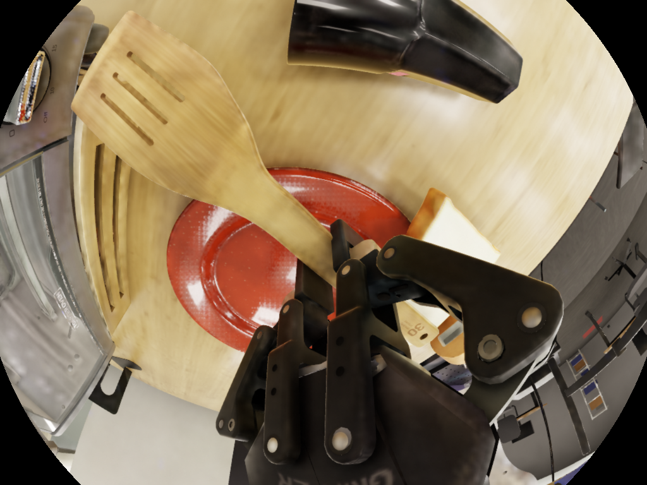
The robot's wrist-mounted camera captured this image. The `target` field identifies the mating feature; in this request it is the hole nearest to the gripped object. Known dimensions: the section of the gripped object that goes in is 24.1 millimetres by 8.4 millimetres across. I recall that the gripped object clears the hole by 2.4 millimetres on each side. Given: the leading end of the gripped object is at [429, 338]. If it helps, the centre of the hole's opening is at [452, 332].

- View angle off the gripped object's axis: 29 degrees

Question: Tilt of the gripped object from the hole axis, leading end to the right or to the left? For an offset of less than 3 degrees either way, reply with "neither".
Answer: neither
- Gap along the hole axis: 37 mm
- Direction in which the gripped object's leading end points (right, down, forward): [0.68, 0.59, 0.44]
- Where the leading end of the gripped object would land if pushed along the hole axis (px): [442, 349]
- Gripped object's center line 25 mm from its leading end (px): [417, 329]
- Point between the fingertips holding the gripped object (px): [331, 245]

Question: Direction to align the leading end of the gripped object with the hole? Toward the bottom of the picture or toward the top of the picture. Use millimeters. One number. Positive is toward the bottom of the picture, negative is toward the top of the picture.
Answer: -13

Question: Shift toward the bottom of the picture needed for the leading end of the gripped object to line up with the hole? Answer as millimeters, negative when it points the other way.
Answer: -13

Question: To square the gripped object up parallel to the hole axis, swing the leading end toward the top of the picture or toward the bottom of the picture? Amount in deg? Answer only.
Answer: Down, 1 degree
